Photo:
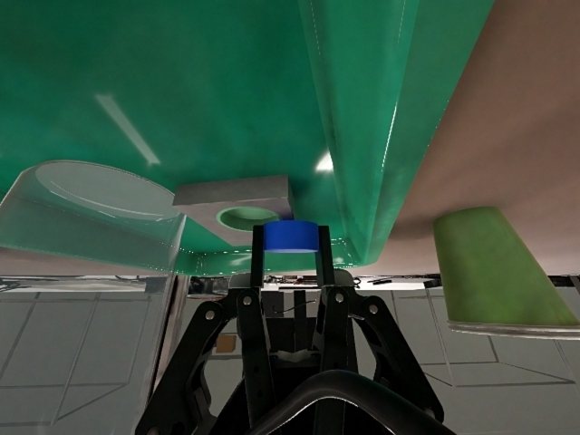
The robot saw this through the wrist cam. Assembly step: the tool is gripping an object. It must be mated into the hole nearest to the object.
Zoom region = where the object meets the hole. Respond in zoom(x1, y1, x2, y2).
zoom(170, 130, 390, 350)
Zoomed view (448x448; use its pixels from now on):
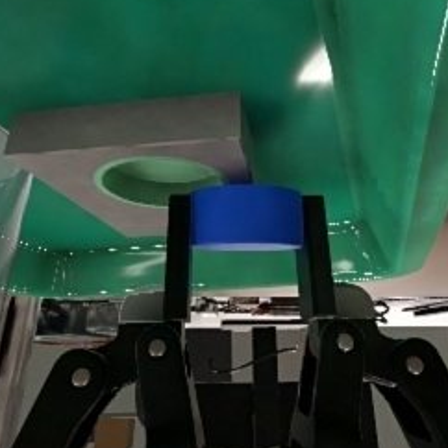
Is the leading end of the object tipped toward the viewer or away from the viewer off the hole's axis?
toward
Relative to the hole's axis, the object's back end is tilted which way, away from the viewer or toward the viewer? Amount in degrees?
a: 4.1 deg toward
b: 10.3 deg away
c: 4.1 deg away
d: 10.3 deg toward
b
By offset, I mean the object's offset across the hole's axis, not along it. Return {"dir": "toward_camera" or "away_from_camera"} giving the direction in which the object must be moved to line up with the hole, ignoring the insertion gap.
{"dir": "away_from_camera"}
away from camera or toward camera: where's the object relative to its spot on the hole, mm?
toward camera, 5.2 mm
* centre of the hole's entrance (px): (163, 186)
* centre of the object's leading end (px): (245, 196)
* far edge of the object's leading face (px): (240, 206)
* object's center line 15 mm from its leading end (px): (245, 241)
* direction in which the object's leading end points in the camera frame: [0.00, -0.97, 0.23]
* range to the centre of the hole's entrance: 14.2 cm
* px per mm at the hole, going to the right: 2.9
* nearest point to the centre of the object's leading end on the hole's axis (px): (162, 199)
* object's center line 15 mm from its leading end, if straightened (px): (246, 240)
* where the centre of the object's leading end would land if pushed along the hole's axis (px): (245, 182)
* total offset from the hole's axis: 28.3 mm
